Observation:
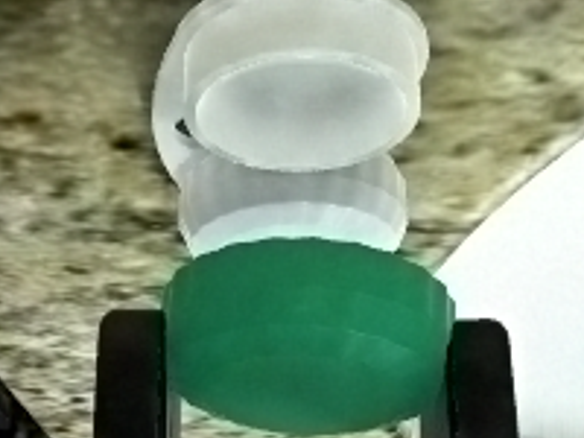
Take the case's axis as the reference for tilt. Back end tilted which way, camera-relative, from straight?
Toward the camera.
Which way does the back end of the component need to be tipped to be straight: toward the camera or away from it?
The back end needs to be tipped away from the camera.
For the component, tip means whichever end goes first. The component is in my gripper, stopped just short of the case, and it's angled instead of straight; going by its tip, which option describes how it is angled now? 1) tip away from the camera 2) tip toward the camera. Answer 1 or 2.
1
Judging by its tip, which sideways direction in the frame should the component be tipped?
Left
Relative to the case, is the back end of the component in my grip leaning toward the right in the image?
No
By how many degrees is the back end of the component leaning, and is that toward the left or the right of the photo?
4°, toward the left.
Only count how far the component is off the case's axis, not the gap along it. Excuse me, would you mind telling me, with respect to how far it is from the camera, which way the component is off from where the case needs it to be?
Too far from the camera
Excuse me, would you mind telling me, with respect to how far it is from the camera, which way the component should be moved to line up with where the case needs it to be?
Nearer the camera
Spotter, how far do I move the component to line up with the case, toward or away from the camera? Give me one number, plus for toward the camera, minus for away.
+4.1 mm
